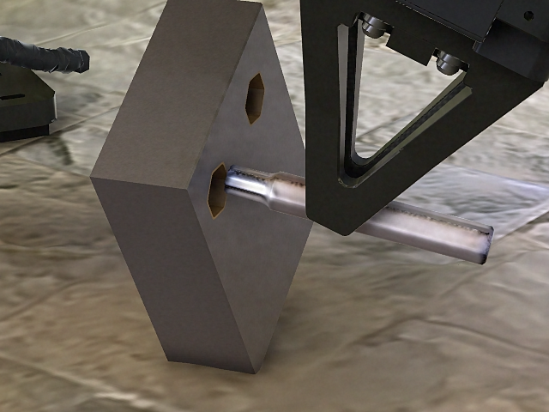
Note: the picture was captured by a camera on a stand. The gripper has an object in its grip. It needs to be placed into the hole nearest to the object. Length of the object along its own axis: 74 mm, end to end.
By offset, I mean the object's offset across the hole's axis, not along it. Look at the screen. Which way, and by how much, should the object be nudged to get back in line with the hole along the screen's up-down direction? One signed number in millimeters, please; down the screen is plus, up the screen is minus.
+3.7 mm
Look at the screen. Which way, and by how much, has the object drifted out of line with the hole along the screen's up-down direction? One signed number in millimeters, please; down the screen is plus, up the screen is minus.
-3.7 mm
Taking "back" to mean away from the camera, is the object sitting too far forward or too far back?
too far back
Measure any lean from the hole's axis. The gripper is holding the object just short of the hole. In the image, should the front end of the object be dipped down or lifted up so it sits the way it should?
down
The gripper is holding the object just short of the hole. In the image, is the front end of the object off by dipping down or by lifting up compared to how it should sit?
up
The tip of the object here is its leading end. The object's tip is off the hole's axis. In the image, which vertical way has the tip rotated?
Up
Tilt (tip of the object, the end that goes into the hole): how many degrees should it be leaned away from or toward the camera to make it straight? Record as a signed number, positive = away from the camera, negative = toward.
12°
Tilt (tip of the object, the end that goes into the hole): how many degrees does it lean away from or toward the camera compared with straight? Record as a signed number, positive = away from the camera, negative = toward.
-12°
